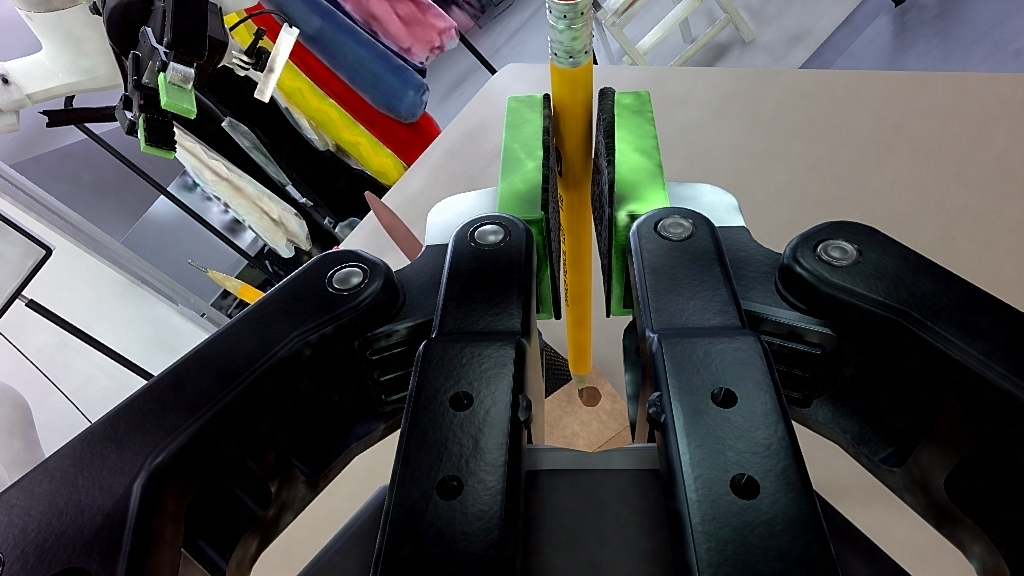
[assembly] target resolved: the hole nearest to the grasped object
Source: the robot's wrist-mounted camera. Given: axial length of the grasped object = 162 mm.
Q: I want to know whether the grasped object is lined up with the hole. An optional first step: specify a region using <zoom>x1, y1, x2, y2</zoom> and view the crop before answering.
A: <zoom>540, 350, 640, 450</zoom>
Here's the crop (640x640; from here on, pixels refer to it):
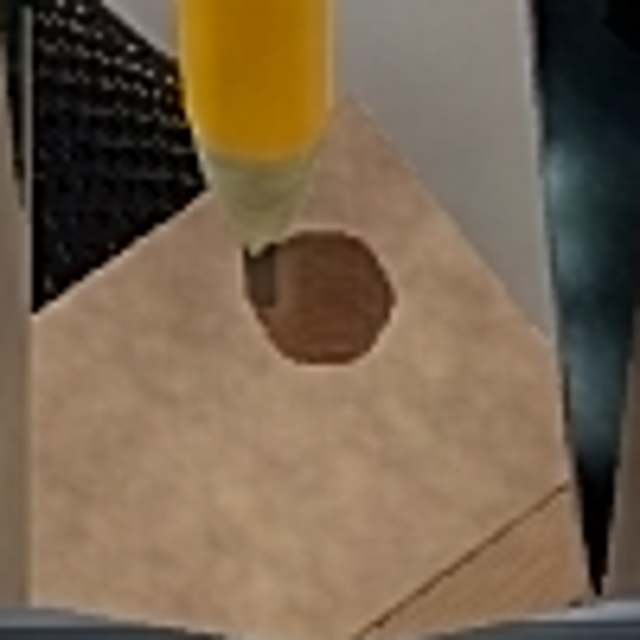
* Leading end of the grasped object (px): (263,302)
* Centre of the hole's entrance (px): (322,297)
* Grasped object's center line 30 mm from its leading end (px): (256,63)
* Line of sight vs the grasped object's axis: 23°
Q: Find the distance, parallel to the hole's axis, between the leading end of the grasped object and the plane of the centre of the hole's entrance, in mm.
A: Hard to tell from nearly end-on: roughly 0 to 9 mm. A side view would help.
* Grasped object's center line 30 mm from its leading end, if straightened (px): (249,149)
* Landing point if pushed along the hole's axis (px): (265,325)
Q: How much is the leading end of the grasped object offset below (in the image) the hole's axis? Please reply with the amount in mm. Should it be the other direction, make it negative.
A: 1.6
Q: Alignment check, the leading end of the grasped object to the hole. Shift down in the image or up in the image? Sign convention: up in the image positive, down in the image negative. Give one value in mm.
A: 1.6
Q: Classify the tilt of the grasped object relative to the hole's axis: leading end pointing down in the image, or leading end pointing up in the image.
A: Down
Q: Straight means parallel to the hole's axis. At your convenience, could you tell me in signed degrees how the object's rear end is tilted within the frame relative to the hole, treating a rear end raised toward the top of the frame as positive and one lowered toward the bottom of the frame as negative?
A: +9°
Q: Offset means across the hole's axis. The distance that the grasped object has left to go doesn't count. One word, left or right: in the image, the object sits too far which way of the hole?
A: left
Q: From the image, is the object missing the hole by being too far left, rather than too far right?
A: Yes
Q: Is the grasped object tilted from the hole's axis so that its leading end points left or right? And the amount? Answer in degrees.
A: Left, 1°
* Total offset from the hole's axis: 3.7 mm
